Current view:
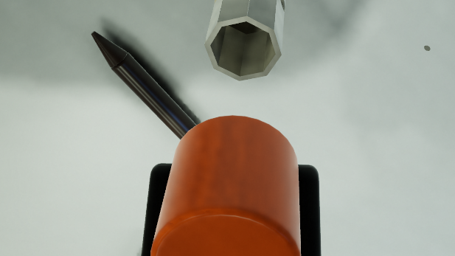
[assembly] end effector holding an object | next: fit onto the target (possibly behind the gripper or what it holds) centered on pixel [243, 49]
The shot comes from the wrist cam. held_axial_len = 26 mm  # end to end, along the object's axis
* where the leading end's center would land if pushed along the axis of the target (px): (252, 52)
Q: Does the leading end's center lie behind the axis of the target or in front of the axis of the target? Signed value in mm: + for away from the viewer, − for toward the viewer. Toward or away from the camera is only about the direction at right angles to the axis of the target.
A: 0
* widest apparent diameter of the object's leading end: 124 px
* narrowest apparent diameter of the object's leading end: 97 px
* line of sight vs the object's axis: 39°
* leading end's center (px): (236, 164)
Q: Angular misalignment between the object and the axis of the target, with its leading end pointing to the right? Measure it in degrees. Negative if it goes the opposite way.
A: -1
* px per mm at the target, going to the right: 4.0
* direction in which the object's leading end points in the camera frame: [0.03, -0.53, 0.85]
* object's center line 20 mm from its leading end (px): (228, 238)
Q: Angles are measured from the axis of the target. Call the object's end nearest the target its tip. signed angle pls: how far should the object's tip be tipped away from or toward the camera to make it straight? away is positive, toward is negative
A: -5°
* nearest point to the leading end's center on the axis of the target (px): (224, 161)
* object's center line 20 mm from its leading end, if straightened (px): (224, 244)
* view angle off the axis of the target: 33°
